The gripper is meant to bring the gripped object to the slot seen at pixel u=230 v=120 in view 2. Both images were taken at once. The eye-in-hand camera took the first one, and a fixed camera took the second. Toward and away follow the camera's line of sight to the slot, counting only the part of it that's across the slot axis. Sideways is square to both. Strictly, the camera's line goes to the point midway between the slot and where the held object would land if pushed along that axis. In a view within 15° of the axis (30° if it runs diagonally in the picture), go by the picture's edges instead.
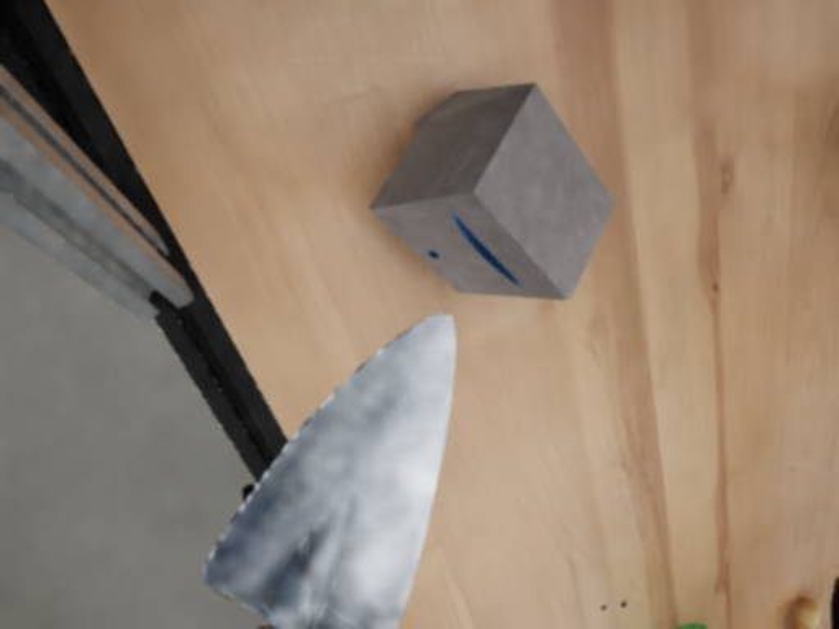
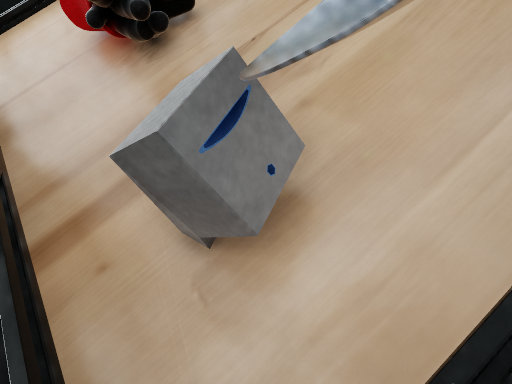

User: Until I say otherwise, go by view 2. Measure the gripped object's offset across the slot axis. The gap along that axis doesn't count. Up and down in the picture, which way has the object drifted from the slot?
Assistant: Up

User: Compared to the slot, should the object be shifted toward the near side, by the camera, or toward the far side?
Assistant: Toward the far side, 16.3 mm.

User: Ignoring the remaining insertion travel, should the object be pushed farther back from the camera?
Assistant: Yes.

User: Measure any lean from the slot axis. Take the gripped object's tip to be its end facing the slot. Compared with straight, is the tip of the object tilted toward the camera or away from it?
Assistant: The tip is tilted 2° away from the camera.
